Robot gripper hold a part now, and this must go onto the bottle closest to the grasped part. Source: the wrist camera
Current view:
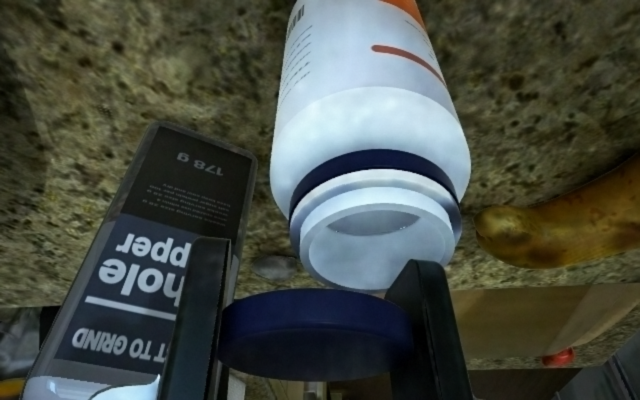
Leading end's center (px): [314, 326]
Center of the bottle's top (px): [376, 254]
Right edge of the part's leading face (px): [410, 324]
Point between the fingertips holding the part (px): [316, 267]
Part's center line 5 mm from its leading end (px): [313, 351]
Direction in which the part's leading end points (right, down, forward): [0.00, -0.81, 0.59]
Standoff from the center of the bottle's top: 13.8 mm
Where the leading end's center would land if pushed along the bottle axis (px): [315, 269]
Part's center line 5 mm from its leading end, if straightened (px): [313, 350]
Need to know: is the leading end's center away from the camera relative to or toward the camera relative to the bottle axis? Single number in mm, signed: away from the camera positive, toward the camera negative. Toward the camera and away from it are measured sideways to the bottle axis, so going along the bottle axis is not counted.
4.9
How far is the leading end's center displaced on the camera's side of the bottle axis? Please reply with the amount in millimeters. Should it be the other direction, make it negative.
-4.9
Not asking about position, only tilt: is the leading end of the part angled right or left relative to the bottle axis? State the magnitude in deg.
0 degrees
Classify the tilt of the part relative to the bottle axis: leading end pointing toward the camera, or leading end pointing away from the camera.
Toward
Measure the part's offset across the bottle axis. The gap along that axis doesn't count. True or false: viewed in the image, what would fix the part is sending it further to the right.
True
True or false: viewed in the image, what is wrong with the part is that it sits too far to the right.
False
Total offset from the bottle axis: 14.5 mm
